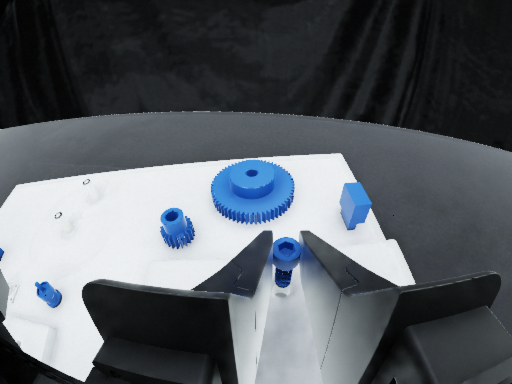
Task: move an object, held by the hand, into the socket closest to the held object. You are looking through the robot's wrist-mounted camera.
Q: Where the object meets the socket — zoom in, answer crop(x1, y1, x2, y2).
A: crop(230, 220, 330, 320)
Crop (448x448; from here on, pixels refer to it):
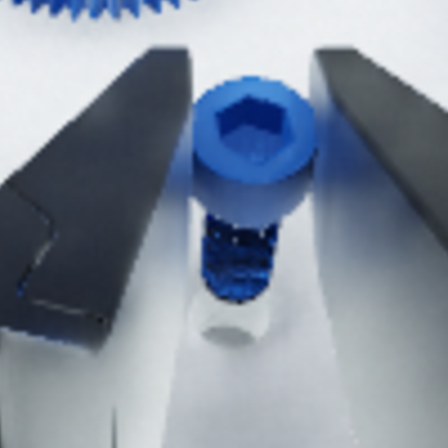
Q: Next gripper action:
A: Shift the object 2.1 mm nearer to the camera. Then guide it straight in.
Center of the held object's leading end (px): (235, 272)
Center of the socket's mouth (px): (231, 311)
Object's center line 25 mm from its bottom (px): (251, 144)
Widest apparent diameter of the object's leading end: 72 px
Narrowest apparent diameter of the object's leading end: 62 px
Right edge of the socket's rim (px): (270, 315)
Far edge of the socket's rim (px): (235, 276)
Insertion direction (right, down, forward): [0.03, 0.74, 0.68]
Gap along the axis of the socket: 5.7 mm
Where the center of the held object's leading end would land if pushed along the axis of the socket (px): (232, 295)
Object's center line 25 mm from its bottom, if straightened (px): (249, 148)
